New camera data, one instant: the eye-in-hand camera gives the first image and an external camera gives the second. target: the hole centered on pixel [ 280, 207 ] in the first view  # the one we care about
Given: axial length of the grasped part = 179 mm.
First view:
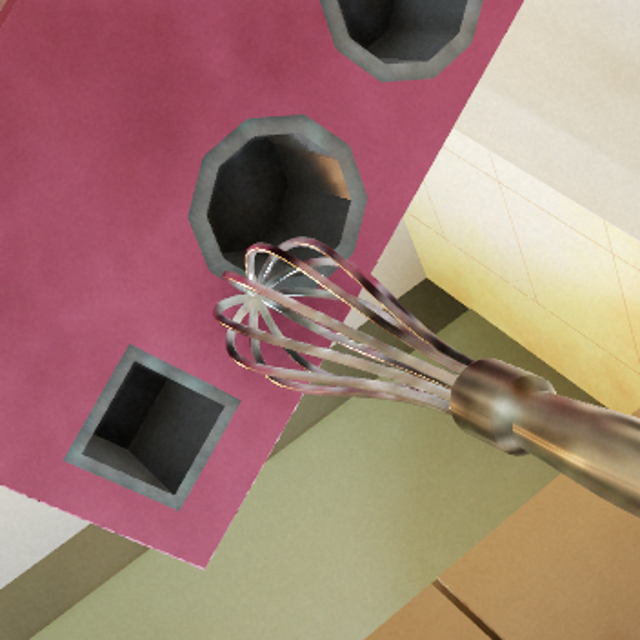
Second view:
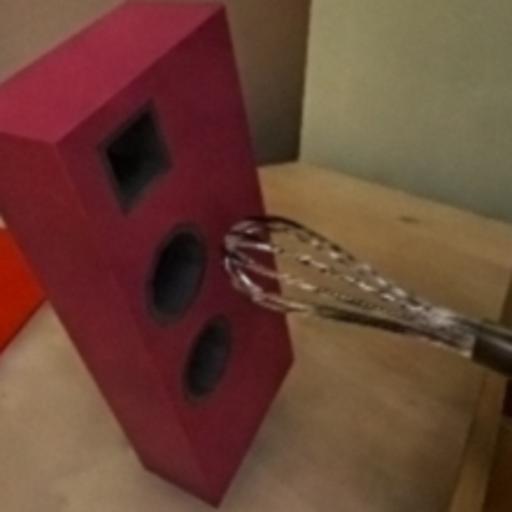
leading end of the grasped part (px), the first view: x=255, y=294
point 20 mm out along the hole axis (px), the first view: x=334, y=225
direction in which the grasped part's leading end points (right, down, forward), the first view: [-0.61, -0.27, 0.75]
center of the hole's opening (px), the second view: x=178, y=273
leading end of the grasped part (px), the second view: x=227, y=243
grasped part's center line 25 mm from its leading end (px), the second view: x=325, y=280
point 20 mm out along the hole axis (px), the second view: x=246, y=296
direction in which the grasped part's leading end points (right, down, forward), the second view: [-0.81, -0.24, 0.53]
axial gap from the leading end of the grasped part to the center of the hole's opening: 15.7 mm
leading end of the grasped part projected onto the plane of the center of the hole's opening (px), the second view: x=172, y=227
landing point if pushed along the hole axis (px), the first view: x=217, y=276
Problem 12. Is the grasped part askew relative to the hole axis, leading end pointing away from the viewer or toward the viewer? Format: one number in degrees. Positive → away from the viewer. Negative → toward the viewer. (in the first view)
-5
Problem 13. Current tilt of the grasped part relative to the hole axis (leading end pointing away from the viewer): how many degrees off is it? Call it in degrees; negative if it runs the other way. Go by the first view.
-5
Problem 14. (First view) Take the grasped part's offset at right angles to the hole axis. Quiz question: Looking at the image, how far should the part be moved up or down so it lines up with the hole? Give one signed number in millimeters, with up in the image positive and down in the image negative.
+12.6 mm
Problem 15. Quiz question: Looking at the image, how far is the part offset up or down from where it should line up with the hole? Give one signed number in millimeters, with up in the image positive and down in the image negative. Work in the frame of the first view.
-12.6 mm
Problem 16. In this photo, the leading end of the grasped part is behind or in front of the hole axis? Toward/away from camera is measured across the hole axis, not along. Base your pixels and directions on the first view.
in front
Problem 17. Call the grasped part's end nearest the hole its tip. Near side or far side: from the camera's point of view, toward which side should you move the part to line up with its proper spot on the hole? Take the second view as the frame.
Far side
